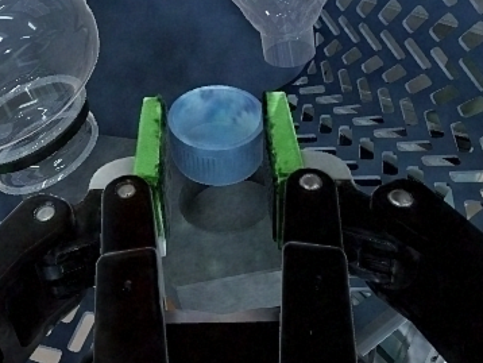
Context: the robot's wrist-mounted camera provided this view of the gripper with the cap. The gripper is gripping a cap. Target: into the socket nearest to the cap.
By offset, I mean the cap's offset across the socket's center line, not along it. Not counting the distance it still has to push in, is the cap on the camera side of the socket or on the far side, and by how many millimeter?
On the camera side, 2 mm.

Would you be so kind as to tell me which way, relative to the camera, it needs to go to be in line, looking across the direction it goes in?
Away from the camera

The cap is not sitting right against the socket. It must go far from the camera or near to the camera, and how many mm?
Far from the camera, by 2 mm.

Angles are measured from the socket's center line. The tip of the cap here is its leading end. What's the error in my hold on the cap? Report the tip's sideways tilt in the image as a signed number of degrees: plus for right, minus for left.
-8°

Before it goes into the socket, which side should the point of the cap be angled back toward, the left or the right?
It should be angled back toward the right.

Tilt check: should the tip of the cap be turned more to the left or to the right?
right

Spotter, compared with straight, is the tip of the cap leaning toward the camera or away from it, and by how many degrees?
Away from the camera, 8°

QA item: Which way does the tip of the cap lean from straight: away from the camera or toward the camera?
The tip leans 8° away from the camera.
